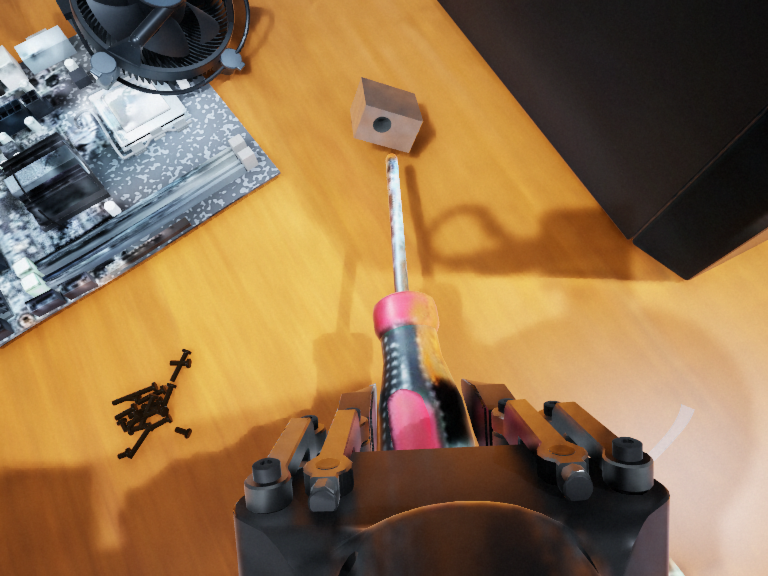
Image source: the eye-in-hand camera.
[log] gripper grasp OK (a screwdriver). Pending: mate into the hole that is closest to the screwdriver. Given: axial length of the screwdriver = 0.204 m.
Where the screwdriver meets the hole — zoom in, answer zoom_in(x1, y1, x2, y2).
zoom_in(340, 100, 440, 200)
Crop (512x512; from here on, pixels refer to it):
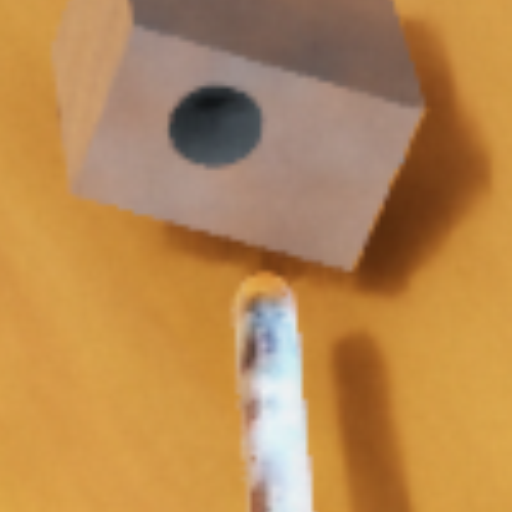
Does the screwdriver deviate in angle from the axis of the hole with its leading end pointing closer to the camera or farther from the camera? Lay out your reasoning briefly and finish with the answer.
Leading end at (262, 289)
20 mm back along its center line: (281, 428)
If it were straight, that would be at (283, 395)
The difference has a component of 34.8 px farther from the camera
At about 7.99 px/mm, that's 34.8 / 7.99 = 4.4 mm
Its tail end leans asin(4.4 / 20) = 13° that way, so its leading end points closer to the camera
So: closer
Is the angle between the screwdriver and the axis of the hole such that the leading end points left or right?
right
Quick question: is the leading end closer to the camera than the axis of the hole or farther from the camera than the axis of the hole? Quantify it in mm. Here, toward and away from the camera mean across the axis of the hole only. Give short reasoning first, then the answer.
Leading end at (262, 289), hole at (215, 127)
Gap along the axis ≈ 18.6 mm
Pushed straight in, it lands at (243, 199)
Its miss has a component of 76.6 px farther from the camera
Scale that way ≈ 8.02 px/mm
Offset = 76.6 / 8.02 = 9.6 mm
So: 9.6 mm farther
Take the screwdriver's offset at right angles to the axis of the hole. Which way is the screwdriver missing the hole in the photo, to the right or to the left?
It's missing it to the right.
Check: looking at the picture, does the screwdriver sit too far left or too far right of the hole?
Too far right
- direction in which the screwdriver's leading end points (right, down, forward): [-0.10, -0.85, 0.52]
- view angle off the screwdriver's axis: 46°
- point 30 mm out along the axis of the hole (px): (245, 274)
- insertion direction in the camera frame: [-0.10, -0.71, 0.69]
